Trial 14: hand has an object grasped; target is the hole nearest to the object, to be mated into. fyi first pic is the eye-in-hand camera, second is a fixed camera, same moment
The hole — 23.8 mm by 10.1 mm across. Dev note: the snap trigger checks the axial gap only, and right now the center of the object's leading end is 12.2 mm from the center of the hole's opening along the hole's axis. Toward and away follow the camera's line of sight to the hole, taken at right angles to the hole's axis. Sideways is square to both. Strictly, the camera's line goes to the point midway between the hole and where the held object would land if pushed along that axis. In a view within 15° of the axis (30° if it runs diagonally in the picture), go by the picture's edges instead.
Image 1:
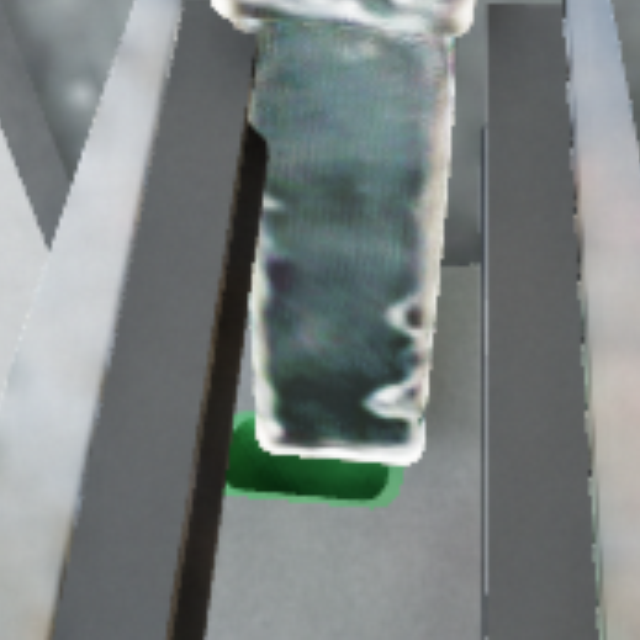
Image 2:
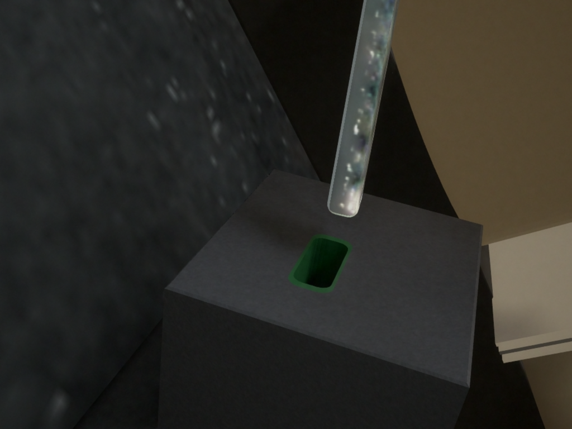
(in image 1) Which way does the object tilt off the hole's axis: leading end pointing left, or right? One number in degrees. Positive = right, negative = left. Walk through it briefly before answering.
Leading end at (342, 436)
50 mm back along its center line: (343, 228)
If it were straight, that would be at (230, 238)
The difference has a component of 100.7 px right
At about 9.22 px/mm, that's 100.7 / 9.22 = 10.9 mm
Its tail end leans asin(10.9 / 50) = 13° that way, so its leading end points left
So: -13

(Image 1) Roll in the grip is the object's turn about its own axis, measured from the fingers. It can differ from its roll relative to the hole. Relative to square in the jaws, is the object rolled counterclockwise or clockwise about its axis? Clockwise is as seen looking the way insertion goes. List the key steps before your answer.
Across its leading end, its midline runs from (262, 429) to (422, 443)
Square in the fingers, that would run from (262, 433) to (422, 439)
So it's rolled about 3° clockwise
So: clockwise

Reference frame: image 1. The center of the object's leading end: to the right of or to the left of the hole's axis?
right

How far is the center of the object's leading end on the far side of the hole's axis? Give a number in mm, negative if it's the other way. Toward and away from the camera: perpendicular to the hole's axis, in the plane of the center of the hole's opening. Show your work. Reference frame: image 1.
Image 1: leading end at (342, 436), hole at (307, 458)
Image 2: leading end at (343, 209), hole at (322, 261)
Let g be the gap along the axis, d the offset away from image 1's camera, and s the offset to the right in image 1
s ≈ 5.3 mm
In image 1 it looks -0.2 mm out along the axis: 0.48 g + 0.88 d - 0.02 s = -0.2
In image 2 it looks 14.7 mm out along the axis: 0.84 g - 0.29 d + 0.46 s = 14.7
Solving: g = 12.3 mm, d = -6.8 mm
So: -6.8

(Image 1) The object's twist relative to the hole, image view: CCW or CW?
CCW
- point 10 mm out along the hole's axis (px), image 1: (288, 426)
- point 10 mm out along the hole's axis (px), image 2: (328, 229)
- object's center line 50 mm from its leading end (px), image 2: (380, 15)
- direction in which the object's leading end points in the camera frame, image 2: [-0.16, 0.96, 0.25]
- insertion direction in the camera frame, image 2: [-0.14, 0.87, 0.48]
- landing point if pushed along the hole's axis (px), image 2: (335, 247)
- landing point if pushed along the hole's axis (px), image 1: (364, 476)
